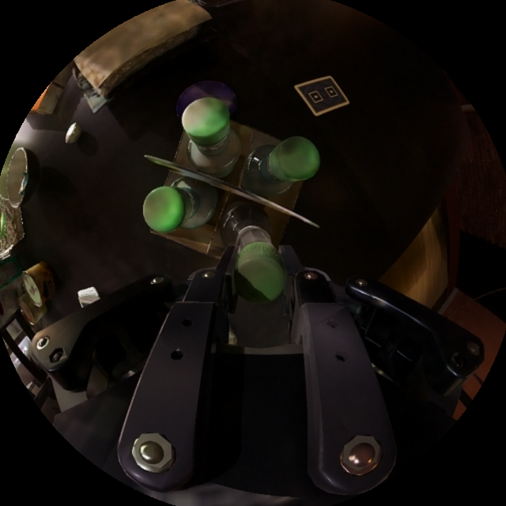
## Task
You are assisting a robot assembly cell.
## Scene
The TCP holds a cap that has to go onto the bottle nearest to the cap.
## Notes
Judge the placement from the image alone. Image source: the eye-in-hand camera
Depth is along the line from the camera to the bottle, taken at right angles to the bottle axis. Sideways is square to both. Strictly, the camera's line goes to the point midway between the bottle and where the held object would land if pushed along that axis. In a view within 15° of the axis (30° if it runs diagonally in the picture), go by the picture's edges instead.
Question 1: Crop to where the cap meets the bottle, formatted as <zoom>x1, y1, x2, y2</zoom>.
<zoom>220, 200, 320, 300</zoom>
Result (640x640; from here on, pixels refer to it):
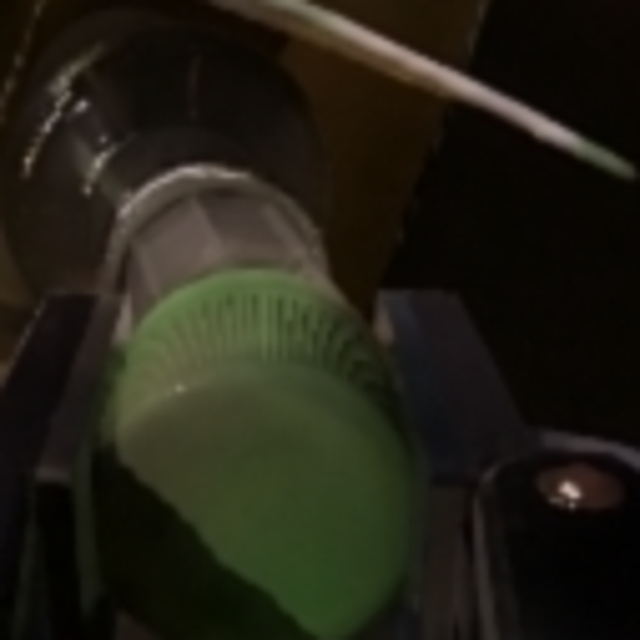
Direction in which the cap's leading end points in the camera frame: [0.03, -0.34, 0.94]
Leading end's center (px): x=254, y=404
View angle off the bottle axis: 22°
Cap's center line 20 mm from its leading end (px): x=254, y=512
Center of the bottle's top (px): x=247, y=348
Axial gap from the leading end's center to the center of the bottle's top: 3 mm
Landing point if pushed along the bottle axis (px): x=249, y=392

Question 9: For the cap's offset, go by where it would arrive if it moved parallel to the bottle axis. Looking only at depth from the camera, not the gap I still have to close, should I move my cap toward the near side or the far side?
Toward the near side.

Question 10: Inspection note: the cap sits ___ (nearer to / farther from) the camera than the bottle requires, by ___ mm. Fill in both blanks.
Farther from, 4 mm
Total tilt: 10°
